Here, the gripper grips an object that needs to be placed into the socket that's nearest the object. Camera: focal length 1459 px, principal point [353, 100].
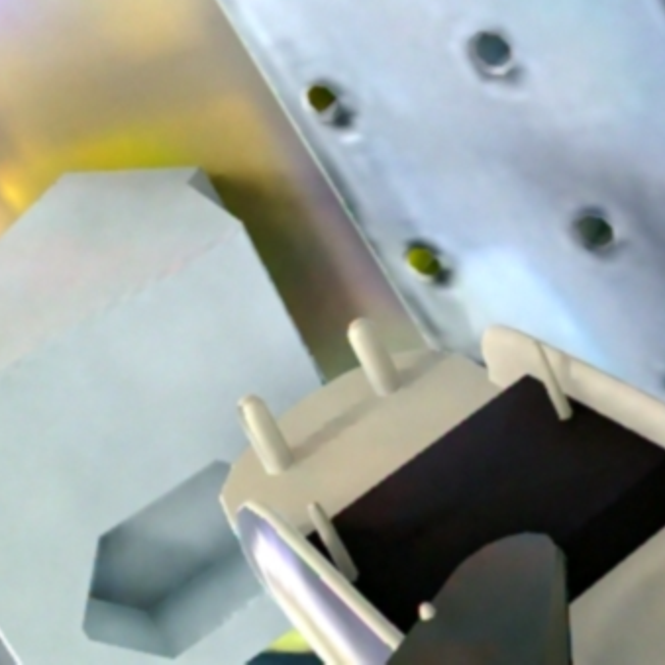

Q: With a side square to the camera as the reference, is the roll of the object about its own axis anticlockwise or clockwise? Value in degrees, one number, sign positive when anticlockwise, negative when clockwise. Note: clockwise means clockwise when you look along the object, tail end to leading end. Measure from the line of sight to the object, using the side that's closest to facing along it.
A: -21
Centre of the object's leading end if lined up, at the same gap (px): [243, 631]
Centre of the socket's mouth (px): [194, 559]
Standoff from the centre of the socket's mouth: 17.3 mm
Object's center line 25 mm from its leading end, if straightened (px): [407, 503]

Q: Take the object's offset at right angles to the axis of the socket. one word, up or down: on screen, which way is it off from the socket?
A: up

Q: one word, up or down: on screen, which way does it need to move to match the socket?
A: down
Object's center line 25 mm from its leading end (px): [419, 495]

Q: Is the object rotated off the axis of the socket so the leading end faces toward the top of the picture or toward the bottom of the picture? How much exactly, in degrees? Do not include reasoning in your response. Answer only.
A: Down, 1 degree
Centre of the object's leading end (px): [305, 406]
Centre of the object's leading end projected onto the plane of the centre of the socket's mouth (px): [250, 355]
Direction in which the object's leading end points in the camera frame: [-0.44, -0.13, 0.89]

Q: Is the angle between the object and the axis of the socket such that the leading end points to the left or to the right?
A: Left
